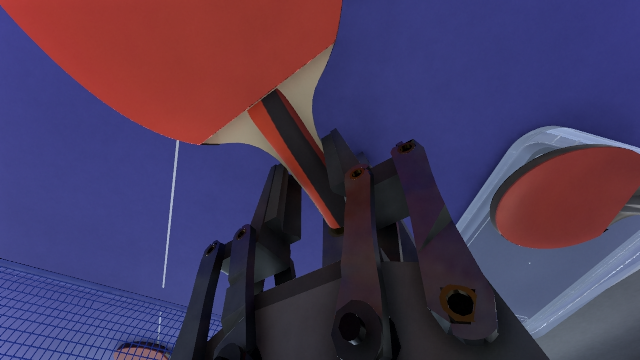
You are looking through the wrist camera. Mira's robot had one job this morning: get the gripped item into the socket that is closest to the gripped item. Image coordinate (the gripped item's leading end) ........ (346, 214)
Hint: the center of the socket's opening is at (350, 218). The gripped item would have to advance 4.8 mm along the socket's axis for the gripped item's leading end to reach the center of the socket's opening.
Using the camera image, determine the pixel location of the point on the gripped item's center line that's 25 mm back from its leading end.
(330, 192)
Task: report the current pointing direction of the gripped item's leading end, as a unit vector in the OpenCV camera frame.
[0.54, 0.73, 0.41]
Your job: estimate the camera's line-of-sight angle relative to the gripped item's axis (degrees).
53.0
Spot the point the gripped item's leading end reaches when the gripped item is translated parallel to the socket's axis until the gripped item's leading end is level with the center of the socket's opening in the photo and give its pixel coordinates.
(350, 218)
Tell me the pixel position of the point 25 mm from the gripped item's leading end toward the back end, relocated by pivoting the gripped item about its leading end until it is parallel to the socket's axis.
(329, 192)
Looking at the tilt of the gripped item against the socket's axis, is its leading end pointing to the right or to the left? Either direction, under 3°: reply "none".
none
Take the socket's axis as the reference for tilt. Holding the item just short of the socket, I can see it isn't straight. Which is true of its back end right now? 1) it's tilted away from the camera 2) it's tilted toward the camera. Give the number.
2
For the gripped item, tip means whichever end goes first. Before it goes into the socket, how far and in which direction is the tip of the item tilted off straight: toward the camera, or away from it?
4.3° away from the camera
